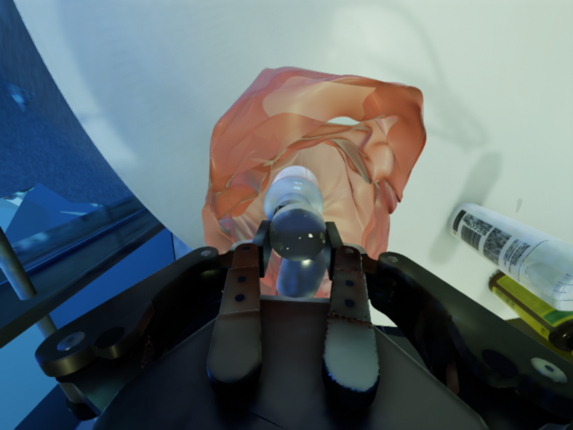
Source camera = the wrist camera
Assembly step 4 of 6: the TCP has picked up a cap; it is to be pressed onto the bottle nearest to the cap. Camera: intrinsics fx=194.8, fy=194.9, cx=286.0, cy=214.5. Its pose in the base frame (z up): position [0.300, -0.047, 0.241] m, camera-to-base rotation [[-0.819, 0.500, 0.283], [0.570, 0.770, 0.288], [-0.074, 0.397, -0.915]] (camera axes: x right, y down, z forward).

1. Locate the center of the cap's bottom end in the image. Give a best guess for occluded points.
[297, 229]

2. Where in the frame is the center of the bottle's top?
[292, 217]

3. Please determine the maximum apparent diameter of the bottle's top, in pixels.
39 px

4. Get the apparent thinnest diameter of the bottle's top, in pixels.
35 px

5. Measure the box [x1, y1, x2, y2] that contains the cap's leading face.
[270, 203, 325, 253]

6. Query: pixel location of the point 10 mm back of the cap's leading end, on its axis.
[297, 235]

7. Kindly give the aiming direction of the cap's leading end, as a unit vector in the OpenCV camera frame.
[0.07, -0.35, 0.93]

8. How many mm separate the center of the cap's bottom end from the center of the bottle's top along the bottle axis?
20 mm

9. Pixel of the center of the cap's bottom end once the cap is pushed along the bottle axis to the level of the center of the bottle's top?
[298, 217]

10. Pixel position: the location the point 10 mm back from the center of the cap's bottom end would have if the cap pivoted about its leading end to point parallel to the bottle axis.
[297, 236]

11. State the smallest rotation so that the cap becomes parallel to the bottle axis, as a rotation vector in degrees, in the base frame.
[-2, 2, 0]

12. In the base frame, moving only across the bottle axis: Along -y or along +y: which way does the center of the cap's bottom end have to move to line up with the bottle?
-y

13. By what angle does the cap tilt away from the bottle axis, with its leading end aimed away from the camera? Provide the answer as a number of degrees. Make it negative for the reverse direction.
3

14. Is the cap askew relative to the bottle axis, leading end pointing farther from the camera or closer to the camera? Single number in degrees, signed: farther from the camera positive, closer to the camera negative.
3

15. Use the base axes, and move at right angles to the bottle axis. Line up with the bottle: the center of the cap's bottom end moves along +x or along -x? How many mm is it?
+x, 4 mm

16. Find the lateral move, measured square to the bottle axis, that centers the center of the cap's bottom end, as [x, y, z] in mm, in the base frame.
[3.9, -2.9, 0.0]

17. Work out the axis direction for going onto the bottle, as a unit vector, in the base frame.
[0.00, 0.00, -1.00]
